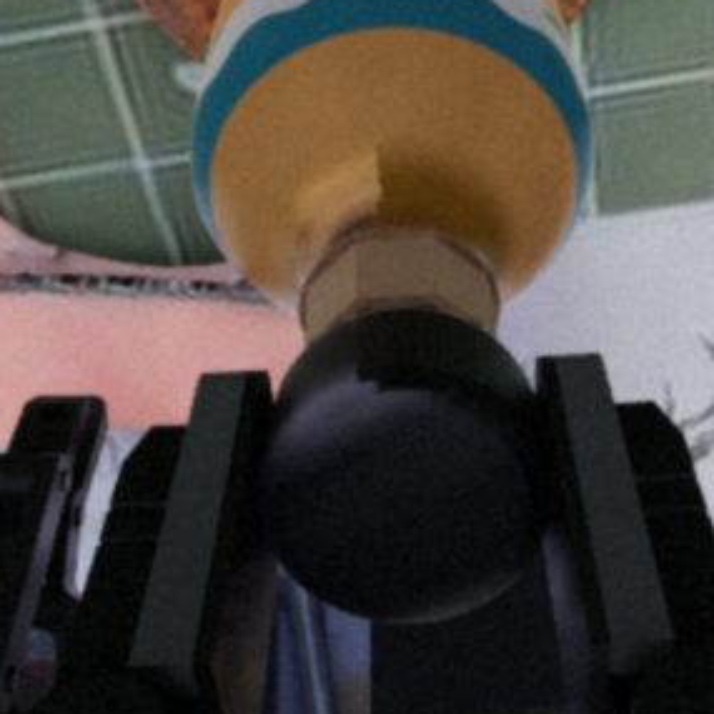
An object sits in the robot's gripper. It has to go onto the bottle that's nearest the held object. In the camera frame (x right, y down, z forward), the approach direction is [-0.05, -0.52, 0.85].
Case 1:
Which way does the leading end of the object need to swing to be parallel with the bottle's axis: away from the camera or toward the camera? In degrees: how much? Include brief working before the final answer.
If it were straight, the object would be seen about 44° from end-on
It's seen about 31° from end-on
Its back end leans 44 - 31 = 13° toward the camera, so its leading end points away from the camera
Answer: Toward, 13°
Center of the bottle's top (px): (401, 373)
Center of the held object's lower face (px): (405, 418)
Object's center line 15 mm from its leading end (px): (406, 496)
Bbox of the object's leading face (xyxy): [276, 301, 533, 526]
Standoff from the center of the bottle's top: 7.9 mm
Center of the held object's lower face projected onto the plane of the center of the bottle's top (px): (403, 371)
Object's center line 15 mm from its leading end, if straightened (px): (409, 522)
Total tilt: 13°
